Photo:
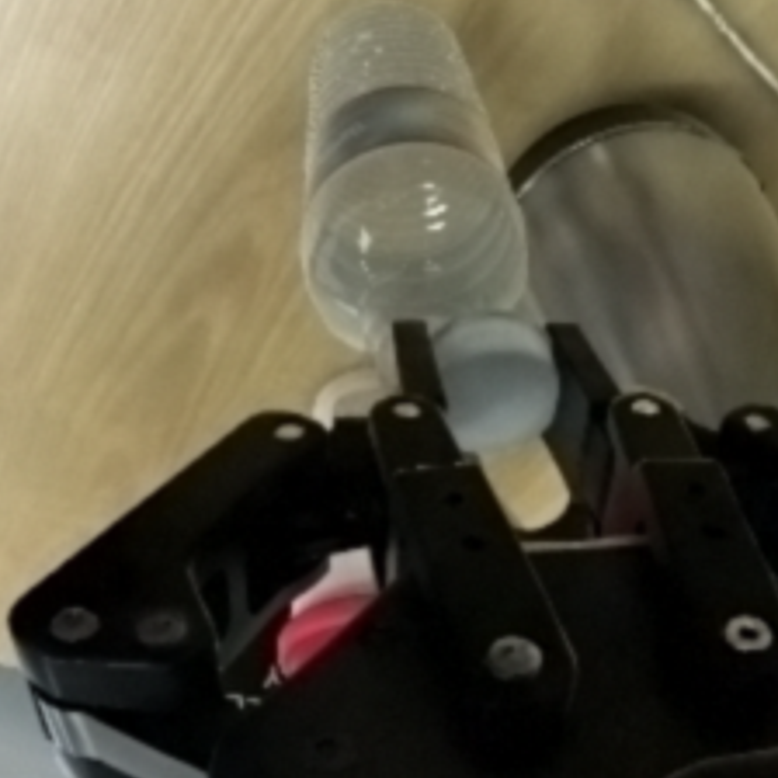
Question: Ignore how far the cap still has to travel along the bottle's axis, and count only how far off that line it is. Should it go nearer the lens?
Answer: No
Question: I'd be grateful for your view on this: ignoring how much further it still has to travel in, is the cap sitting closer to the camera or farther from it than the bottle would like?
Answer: closer
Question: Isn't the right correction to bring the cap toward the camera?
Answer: No
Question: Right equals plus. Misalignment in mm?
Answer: 12.5 mm
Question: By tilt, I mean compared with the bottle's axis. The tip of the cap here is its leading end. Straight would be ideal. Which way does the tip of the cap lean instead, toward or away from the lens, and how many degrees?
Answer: Away from the lens, 7°
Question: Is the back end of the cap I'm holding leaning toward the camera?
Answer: Yes.
